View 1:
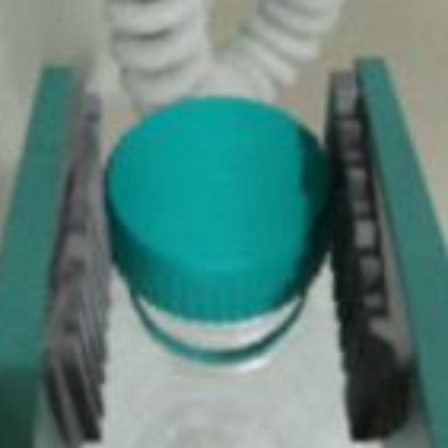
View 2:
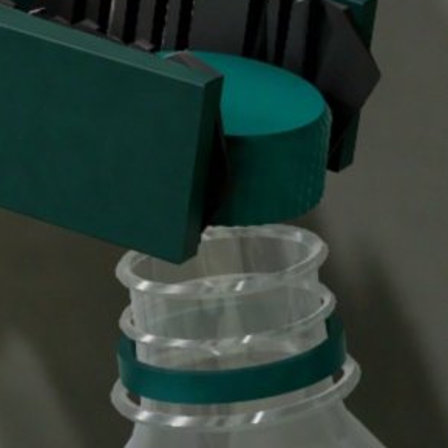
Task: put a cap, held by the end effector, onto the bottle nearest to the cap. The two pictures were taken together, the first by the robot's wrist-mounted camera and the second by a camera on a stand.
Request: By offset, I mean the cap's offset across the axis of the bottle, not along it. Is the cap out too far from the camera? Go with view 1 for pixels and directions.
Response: No

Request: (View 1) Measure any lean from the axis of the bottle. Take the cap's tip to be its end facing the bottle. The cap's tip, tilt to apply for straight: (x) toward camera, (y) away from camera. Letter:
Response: y
